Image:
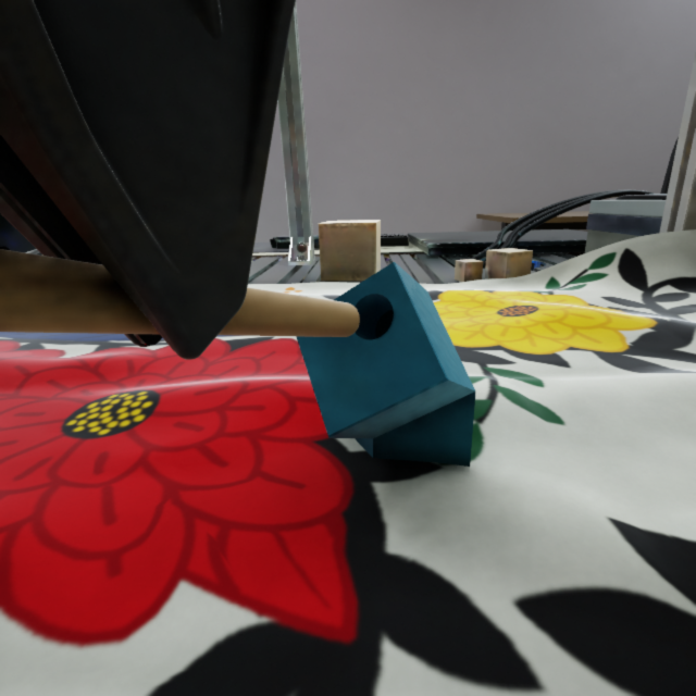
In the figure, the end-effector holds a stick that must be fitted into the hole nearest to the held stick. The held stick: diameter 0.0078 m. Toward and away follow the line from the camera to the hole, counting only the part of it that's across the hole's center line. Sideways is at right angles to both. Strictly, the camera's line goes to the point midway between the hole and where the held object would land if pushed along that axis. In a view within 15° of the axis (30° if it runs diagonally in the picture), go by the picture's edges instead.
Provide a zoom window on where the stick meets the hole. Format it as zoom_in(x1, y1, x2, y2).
zoom_in(240, 220, 420, 400)
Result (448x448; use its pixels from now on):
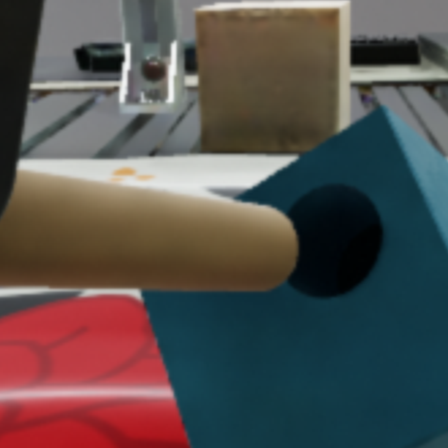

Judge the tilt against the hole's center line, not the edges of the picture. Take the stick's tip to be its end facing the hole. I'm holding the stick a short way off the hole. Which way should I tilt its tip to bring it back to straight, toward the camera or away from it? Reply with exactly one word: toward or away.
toward

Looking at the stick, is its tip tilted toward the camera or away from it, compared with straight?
away

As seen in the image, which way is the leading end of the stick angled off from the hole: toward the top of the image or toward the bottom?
top

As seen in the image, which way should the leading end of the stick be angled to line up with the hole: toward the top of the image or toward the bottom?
bottom

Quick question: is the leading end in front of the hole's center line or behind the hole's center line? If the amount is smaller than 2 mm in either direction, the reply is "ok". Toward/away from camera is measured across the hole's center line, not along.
In front

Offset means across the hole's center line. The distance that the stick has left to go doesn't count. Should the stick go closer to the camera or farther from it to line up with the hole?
Farther

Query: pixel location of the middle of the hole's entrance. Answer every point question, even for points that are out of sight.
[328, 240]

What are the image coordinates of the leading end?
[263, 249]

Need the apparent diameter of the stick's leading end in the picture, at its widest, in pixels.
86

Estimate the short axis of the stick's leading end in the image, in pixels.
74

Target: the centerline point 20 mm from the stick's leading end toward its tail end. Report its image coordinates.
[129, 237]

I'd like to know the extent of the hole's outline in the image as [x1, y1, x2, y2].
[276, 183, 382, 298]

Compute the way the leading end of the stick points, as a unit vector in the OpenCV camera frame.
[0.50, -0.01, 0.87]

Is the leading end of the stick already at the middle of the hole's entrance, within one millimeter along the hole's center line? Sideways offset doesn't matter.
No

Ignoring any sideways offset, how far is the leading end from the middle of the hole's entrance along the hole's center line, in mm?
15.2 mm

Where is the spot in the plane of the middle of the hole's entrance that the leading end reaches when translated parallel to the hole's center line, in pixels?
[337, 284]

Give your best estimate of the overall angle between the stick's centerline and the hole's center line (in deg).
12
